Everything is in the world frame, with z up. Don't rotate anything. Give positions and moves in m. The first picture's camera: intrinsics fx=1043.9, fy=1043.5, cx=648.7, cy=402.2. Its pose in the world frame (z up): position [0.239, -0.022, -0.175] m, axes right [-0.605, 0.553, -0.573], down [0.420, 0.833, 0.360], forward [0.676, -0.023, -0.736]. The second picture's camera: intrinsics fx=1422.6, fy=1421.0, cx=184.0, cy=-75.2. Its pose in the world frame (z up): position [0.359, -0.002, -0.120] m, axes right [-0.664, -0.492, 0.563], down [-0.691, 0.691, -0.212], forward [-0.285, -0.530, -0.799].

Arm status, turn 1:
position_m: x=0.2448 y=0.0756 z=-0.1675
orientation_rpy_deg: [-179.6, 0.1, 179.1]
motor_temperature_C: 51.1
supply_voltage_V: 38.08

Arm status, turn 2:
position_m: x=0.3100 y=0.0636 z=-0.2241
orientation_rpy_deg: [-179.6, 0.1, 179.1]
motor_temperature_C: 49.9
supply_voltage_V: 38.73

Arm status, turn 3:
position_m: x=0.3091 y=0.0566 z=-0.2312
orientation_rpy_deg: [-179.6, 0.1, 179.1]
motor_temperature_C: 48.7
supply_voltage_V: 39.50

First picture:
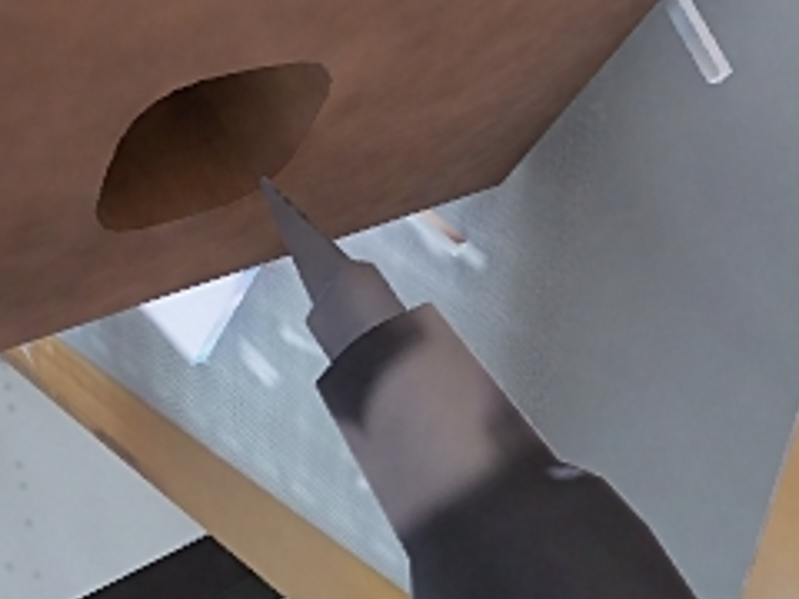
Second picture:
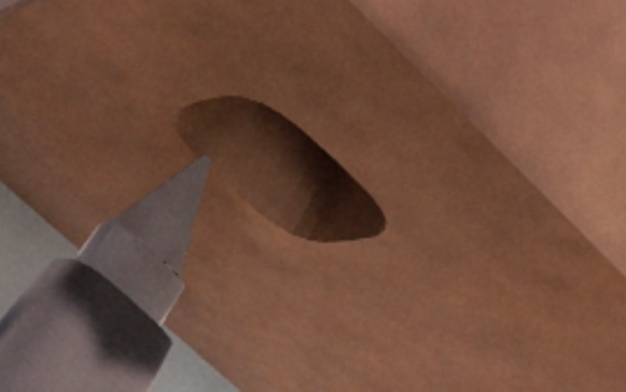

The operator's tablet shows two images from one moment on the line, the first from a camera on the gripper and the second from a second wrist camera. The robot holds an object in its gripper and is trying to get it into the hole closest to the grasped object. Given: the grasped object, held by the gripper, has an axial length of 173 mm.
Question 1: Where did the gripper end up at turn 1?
x=0.2448 y=0.0756 z=-0.1675

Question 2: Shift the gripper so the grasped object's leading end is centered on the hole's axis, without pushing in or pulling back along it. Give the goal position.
x=0.3050 y=0.0566 z=-0.2262
